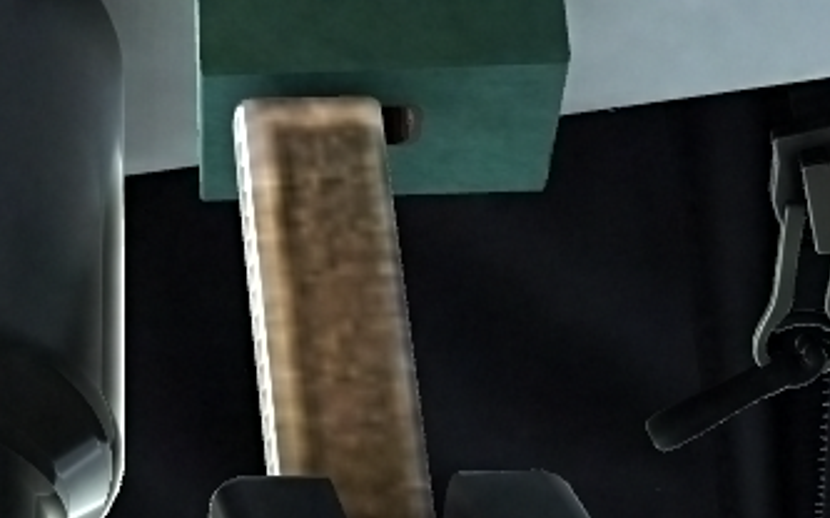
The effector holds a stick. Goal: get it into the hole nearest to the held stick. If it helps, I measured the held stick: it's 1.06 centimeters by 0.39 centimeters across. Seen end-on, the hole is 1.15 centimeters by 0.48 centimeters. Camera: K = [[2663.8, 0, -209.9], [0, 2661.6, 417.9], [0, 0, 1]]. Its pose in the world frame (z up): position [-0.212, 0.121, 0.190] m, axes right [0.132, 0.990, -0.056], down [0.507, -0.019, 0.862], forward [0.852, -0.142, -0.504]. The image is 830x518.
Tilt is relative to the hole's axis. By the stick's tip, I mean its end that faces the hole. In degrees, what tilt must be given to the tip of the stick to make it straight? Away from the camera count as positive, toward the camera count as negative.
+1.7°

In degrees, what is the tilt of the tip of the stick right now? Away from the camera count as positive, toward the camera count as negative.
-1.7°

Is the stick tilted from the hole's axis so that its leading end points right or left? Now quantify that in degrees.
2.8 degrees left

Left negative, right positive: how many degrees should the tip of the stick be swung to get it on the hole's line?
2.8°

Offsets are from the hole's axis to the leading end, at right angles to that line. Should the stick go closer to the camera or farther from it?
Farther

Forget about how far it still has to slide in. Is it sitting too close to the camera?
Yes

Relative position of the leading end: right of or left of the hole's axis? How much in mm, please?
2.0 mm left

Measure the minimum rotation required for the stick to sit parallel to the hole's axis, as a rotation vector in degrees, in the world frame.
[3, -1, 0]

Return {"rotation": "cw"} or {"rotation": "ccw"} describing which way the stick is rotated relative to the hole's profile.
{"rotation": "cw"}

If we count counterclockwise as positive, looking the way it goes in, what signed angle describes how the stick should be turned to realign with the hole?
4.5°

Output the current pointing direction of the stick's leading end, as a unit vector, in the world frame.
[-0.03, -0.05, -1.00]

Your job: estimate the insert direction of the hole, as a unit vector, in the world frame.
[0.00, 0.00, -1.00]

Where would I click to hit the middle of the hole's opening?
(333, 127)

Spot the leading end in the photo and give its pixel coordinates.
(305, 107)

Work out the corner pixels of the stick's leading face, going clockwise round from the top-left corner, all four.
(234, 94), (381, 89), (374, 120), (230, 125)

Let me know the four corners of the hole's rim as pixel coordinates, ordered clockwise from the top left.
(255, 111), (414, 105), (410, 143), (254, 149)

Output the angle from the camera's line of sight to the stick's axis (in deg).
54.8

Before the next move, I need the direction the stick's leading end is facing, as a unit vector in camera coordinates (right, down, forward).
[0.00, -0.87, 0.49]

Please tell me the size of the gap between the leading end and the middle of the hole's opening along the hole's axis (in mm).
1.2

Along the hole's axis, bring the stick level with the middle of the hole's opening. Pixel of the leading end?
(304, 94)

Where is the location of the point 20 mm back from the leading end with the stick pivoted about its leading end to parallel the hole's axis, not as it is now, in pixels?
(317, 337)
